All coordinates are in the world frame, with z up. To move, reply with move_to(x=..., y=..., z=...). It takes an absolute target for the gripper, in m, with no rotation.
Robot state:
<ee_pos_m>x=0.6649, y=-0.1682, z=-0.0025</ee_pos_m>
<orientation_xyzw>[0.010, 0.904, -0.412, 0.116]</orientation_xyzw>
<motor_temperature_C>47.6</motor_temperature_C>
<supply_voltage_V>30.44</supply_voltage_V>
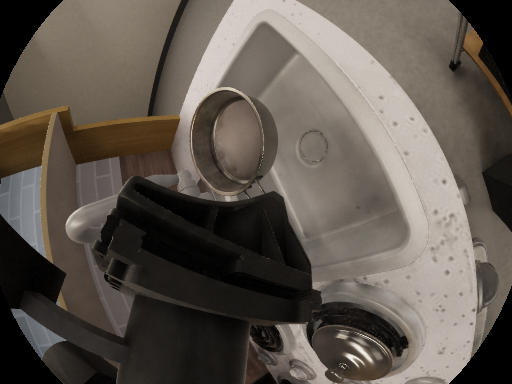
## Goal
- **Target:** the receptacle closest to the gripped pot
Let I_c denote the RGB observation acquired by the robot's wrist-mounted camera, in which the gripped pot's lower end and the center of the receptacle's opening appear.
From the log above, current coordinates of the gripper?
x=0.6649, y=-0.1682, z=-0.0025
